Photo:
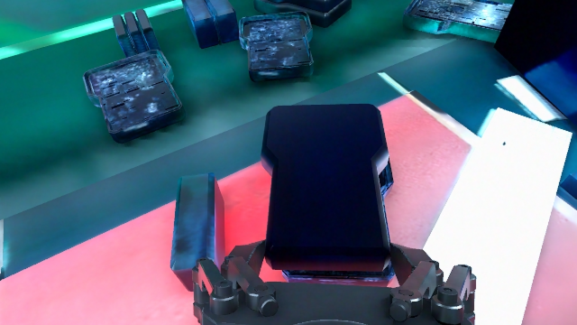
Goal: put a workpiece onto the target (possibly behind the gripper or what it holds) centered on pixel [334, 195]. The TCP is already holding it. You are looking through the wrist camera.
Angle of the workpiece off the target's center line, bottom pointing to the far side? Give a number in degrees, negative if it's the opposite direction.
0

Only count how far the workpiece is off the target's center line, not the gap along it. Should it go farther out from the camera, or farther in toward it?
Farther out from the camera, 8 mm.

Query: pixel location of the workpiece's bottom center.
(324, 182)

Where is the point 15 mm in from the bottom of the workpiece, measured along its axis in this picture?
(324, 170)

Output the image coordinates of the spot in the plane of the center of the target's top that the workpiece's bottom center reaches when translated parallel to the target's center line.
(323, 203)

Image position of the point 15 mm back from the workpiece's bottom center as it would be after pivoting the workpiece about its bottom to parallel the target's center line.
(324, 170)
